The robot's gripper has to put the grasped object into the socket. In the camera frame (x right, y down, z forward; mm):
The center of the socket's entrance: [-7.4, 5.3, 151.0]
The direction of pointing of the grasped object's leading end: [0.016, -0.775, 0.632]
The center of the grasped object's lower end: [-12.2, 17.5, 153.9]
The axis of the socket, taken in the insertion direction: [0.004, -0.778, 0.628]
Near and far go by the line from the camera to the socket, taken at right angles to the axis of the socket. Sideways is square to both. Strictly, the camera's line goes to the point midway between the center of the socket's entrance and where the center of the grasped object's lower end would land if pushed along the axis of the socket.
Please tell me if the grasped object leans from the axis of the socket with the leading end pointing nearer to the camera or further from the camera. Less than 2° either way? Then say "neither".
neither
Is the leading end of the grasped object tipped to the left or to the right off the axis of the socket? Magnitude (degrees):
Right, 1°
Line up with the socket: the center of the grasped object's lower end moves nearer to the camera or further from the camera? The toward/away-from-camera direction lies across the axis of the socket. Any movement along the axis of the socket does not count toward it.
Nearer
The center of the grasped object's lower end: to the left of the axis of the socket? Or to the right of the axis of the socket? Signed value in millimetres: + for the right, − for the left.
-4.0
